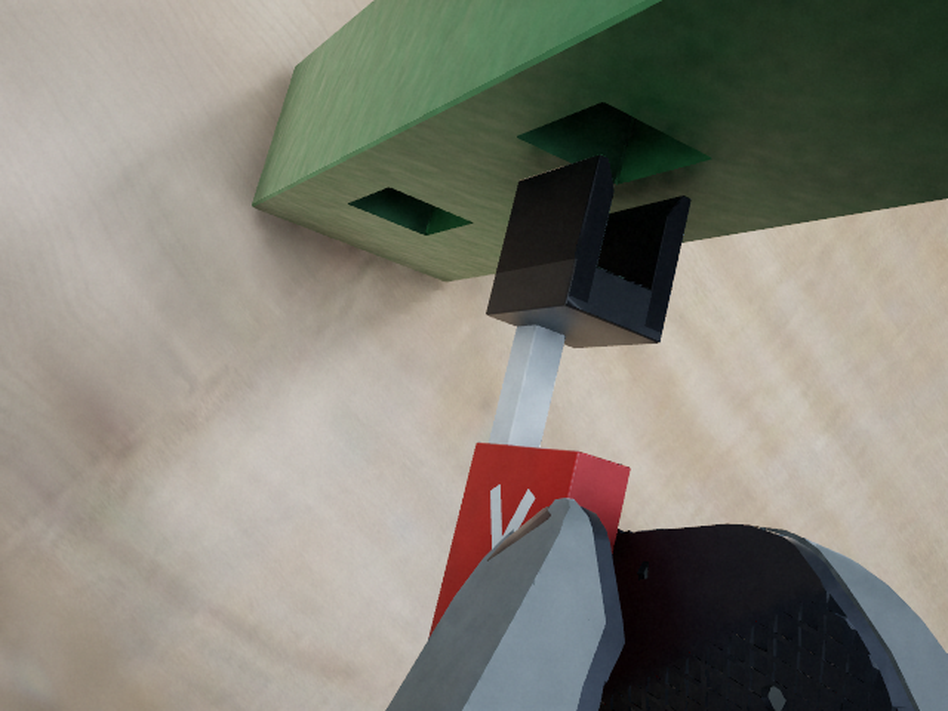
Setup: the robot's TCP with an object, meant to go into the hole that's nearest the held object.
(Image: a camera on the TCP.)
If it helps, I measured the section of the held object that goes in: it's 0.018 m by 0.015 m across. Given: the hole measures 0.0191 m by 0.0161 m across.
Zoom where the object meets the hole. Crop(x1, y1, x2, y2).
crop(340, 0, 920, 580)
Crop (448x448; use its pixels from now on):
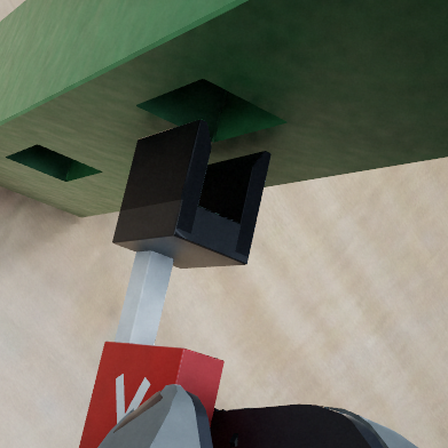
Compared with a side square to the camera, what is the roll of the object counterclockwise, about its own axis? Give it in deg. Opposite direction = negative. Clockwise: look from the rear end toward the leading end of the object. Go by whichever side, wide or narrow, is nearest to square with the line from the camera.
-34
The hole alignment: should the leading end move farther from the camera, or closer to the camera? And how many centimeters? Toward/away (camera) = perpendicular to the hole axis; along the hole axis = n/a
0.93 cm closer
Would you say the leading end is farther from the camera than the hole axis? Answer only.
yes
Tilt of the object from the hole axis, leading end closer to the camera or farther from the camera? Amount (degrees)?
1° farther
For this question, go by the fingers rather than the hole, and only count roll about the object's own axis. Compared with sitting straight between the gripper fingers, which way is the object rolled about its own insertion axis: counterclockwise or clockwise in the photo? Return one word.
clockwise
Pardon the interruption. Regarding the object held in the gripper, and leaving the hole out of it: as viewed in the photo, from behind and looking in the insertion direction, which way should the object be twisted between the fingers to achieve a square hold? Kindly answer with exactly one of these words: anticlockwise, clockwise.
anticlockwise
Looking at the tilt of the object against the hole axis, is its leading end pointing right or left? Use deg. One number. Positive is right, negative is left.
-1
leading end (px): [202, 145]
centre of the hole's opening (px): [208, 113]
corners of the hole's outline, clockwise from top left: [134, 105], [203, 78], [288, 122], [213, 142]
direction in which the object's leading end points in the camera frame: [0.24, -0.96, 0.17]
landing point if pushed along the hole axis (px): [205, 134]
